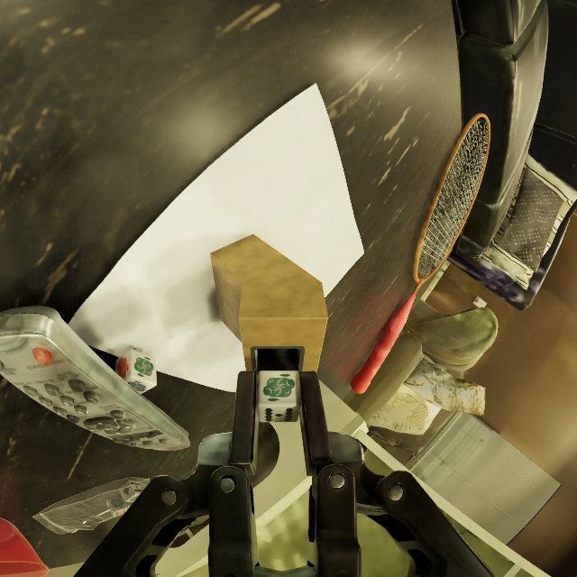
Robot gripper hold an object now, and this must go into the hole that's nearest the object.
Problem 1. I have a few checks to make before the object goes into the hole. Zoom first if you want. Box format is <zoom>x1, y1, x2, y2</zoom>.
<zoom>220, 340, 340, 460</zoom>
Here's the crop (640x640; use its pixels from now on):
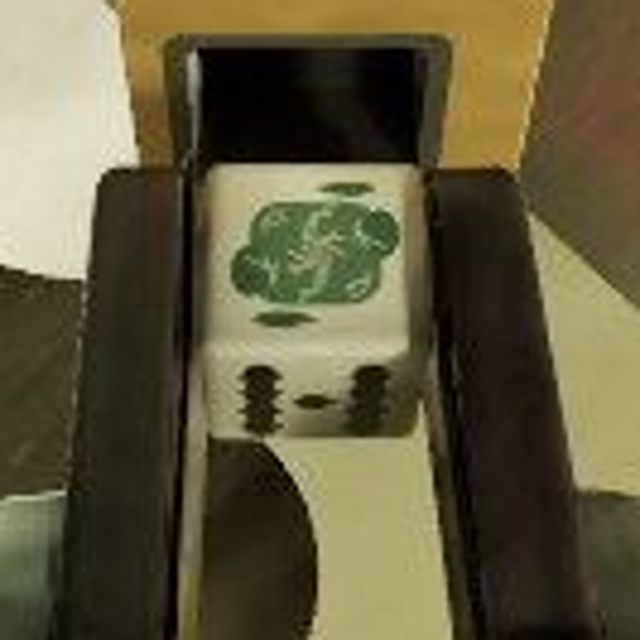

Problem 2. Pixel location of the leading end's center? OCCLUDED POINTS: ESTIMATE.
[312, 213]

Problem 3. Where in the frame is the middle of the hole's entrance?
[307, 116]

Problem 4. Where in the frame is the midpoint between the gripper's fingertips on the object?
[311, 228]

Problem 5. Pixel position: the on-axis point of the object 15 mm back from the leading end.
[317, 388]

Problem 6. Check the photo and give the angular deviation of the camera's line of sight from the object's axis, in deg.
59 deg

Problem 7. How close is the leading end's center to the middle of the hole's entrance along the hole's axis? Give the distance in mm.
13 mm

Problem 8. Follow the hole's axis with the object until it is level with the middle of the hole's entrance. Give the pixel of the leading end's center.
[309, 76]

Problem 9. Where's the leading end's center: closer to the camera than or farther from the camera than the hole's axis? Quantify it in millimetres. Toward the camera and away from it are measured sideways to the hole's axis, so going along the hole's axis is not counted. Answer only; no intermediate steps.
Closer, 6 mm

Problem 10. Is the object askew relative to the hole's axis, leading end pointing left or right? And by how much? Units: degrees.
0 deg
